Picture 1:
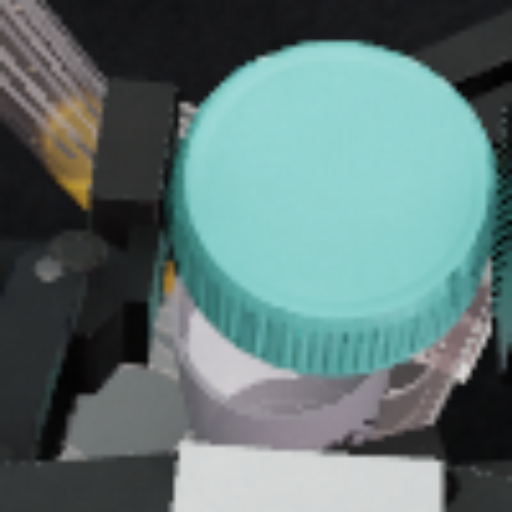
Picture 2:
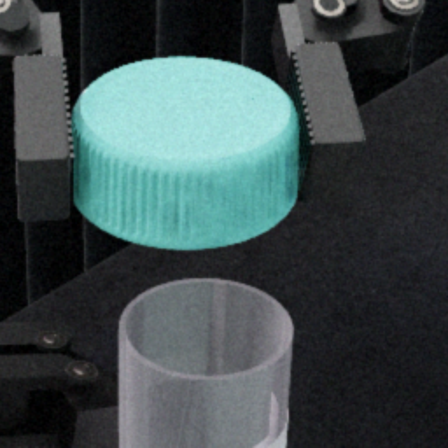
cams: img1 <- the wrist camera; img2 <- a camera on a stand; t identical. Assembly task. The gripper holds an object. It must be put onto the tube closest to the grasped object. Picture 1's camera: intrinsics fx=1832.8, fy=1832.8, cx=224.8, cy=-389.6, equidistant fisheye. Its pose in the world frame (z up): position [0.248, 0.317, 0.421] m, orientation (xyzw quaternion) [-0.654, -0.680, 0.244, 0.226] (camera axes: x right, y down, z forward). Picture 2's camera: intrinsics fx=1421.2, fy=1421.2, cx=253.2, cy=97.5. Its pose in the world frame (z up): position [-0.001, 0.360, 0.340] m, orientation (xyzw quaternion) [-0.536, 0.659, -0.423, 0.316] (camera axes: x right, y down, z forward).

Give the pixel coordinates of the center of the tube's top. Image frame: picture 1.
(286, 310)
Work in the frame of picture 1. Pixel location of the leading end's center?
(331, 228)
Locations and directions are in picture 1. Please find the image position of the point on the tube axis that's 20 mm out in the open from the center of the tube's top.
(289, 259)
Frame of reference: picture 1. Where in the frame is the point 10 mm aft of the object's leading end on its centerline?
(335, 191)
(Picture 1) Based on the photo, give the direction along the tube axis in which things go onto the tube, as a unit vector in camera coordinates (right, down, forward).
[0.01, 0.63, 0.78]
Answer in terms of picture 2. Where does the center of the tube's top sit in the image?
(206, 325)
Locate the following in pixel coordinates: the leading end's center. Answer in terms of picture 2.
(184, 185)
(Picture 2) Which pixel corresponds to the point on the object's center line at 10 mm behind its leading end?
(185, 127)
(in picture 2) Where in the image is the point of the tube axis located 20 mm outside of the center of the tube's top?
(209, 218)
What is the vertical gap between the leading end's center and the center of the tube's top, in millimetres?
27.1 mm
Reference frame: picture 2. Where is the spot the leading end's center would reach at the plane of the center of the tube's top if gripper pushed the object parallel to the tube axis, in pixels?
(181, 333)
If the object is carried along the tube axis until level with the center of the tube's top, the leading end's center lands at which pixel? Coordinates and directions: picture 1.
(322, 301)
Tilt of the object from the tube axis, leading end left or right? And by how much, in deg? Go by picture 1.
Left, 0.2°
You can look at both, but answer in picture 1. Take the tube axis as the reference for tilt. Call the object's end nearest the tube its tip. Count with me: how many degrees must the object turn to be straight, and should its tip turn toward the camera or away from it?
2.6 degrees, away from the camera.
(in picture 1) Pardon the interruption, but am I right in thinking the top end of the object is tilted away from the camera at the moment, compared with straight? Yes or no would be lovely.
Yes
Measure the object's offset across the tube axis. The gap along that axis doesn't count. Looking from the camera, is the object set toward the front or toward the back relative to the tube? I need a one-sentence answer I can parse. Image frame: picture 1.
It is set toward the back.
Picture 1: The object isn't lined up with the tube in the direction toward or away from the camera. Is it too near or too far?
Too far
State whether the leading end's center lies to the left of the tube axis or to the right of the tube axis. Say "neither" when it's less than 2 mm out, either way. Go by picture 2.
Left
